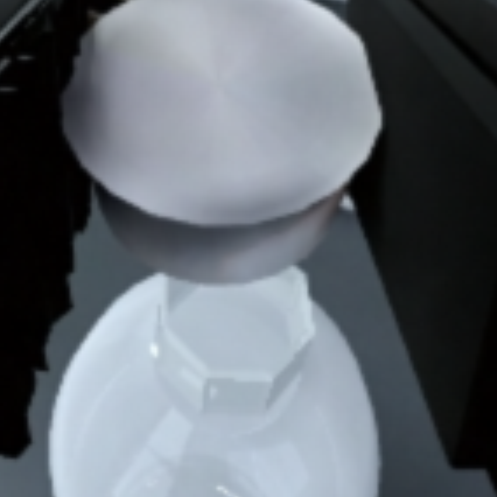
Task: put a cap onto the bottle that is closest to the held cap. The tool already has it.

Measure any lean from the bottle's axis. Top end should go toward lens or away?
away

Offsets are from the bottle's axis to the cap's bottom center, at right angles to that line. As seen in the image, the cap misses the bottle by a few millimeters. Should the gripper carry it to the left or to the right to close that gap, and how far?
To the right, 4.8 mm

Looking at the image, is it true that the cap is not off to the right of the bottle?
Yes
